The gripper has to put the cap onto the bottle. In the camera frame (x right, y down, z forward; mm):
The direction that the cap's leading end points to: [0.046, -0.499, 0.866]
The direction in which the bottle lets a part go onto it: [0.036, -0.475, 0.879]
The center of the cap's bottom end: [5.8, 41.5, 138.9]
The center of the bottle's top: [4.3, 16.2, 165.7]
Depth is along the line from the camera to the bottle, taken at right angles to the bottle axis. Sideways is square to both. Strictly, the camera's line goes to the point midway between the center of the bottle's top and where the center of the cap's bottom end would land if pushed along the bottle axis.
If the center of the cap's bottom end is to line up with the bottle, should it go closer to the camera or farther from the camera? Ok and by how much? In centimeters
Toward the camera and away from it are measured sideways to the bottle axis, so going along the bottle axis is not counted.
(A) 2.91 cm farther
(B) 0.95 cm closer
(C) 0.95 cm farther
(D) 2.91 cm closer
B
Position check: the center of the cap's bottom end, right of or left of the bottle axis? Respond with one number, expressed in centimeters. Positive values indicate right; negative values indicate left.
+0.27
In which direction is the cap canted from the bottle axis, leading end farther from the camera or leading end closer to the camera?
closer
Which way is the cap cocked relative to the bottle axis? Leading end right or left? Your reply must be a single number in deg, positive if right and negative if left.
+1
